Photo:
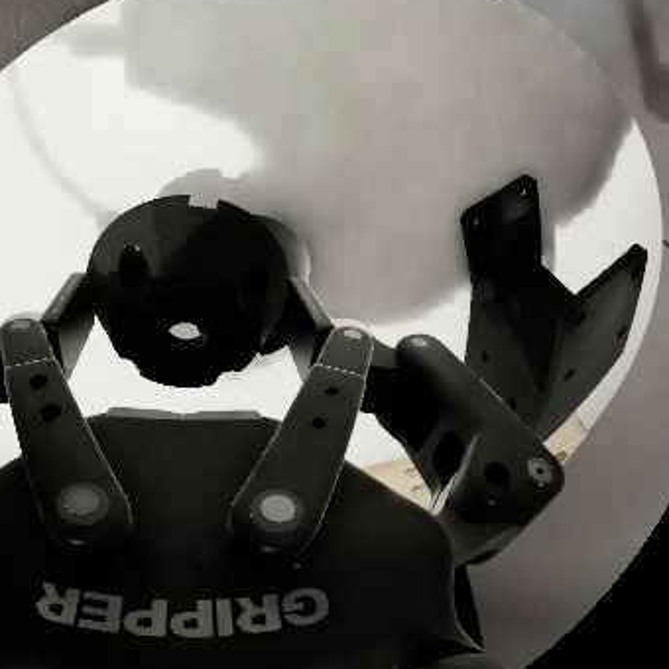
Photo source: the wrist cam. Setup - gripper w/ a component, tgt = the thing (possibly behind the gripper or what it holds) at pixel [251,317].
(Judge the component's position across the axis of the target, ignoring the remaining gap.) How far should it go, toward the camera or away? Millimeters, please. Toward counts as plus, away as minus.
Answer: -21.4 mm
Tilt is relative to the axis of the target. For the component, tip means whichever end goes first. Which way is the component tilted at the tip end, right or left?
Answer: Left
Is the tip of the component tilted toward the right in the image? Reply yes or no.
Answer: no
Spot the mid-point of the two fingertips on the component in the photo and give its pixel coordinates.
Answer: (187, 290)
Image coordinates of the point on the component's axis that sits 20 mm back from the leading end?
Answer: (186, 328)
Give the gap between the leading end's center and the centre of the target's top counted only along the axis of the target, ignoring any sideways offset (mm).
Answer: 14.9 mm
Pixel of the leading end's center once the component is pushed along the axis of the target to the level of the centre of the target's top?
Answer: (191, 271)
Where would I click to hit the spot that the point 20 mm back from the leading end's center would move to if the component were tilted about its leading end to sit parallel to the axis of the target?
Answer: (180, 329)
